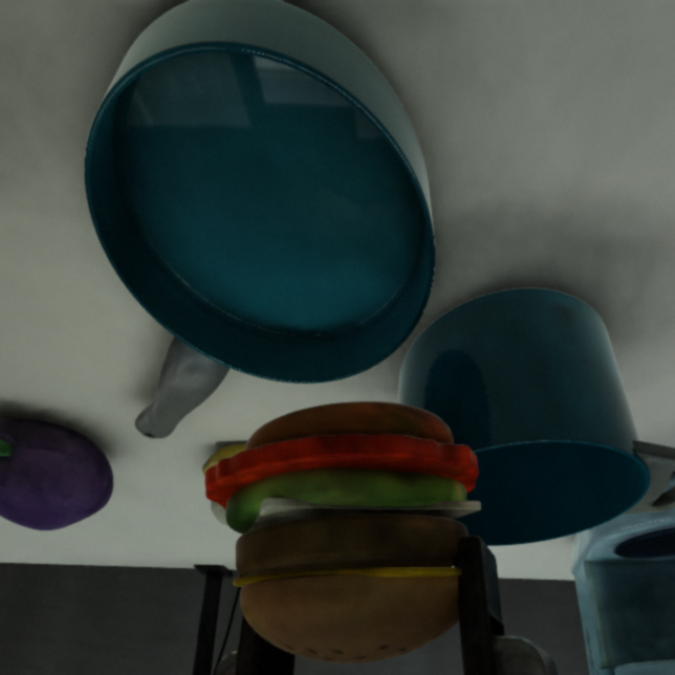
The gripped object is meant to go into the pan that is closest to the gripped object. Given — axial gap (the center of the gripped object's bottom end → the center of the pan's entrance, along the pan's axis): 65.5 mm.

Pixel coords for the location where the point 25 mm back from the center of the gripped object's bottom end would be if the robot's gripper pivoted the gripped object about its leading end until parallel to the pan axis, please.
(346, 517)
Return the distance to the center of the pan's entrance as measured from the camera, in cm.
17.7 cm
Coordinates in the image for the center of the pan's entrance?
(273, 272)
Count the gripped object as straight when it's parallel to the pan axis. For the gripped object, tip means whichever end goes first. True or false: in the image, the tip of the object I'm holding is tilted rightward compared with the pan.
False
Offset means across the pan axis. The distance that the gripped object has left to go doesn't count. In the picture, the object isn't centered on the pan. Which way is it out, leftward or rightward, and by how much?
Rightward, 29.6 mm
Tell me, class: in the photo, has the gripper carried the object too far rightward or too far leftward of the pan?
It has carried it too far rightward.
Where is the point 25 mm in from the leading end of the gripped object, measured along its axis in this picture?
(354, 521)
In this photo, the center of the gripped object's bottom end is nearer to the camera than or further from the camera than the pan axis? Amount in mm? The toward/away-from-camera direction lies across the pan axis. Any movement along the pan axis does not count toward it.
1.1 mm further
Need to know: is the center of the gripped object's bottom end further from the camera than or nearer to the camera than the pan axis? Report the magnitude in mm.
1.1 mm further
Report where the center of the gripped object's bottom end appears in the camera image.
(349, 443)
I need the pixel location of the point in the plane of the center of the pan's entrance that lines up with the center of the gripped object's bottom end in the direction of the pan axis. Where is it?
(355, 291)
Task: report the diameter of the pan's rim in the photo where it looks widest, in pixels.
373
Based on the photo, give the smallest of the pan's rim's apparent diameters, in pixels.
291
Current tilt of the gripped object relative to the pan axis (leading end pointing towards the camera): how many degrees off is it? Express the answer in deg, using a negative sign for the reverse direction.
11
